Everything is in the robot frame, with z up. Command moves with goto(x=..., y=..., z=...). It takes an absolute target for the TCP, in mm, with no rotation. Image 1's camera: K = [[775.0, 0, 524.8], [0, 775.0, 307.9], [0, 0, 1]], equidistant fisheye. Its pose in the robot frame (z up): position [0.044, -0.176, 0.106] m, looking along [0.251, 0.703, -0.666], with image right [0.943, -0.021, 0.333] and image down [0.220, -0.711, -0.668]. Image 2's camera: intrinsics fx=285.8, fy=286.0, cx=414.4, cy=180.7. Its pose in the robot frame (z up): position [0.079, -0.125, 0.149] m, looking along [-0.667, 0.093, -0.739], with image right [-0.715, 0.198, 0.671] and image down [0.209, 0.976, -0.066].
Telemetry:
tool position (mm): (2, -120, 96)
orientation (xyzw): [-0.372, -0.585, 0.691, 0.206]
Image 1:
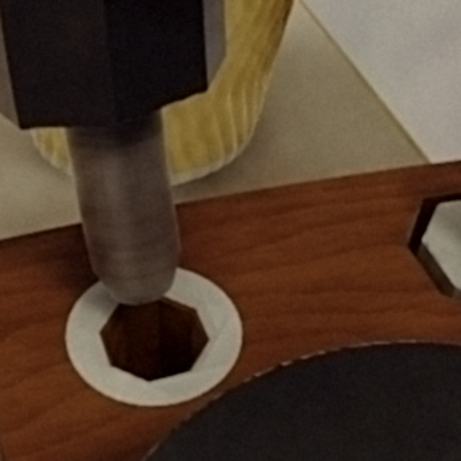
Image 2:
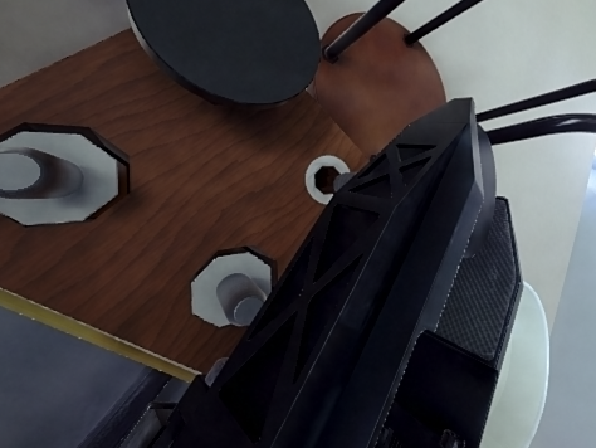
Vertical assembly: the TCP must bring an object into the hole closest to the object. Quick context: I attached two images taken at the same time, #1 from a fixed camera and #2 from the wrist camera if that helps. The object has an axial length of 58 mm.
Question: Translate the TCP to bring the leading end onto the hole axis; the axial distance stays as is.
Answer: goto(x=4, y=-123, z=96)
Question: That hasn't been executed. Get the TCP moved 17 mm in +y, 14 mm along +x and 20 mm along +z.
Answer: goto(x=16, y=-103, z=116)
